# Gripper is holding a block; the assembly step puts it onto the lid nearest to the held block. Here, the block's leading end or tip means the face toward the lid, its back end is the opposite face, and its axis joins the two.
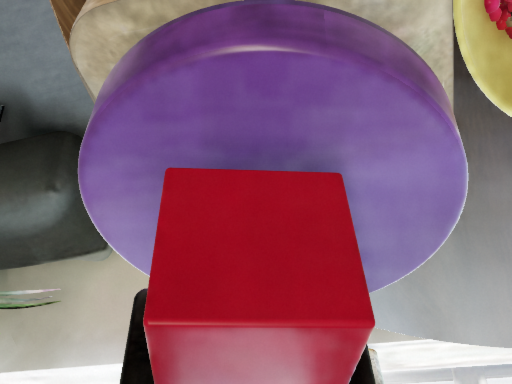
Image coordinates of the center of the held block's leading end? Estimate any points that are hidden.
[245, 274]
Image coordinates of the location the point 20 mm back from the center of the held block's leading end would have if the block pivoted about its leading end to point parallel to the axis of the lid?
[240, 370]
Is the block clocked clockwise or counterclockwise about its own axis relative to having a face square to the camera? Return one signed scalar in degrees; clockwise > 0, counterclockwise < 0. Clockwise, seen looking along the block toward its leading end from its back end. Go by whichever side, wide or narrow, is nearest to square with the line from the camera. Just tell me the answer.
+4
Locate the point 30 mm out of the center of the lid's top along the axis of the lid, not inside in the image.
[267, 330]
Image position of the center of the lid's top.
[270, 216]
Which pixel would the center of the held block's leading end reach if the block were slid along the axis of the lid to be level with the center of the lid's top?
[250, 195]
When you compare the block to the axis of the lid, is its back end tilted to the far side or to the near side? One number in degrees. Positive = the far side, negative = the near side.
-3
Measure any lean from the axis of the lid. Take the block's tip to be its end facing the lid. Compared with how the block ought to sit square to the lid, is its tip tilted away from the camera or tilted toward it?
Away from the camera
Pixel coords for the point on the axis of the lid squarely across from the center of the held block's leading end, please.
[268, 294]
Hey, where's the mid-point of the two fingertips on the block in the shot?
[245, 312]
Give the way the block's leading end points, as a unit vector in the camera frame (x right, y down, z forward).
[-0.03, -0.71, 0.71]
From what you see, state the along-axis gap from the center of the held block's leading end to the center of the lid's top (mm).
21.7 mm
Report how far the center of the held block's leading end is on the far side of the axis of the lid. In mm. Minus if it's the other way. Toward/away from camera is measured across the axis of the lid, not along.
-7.4
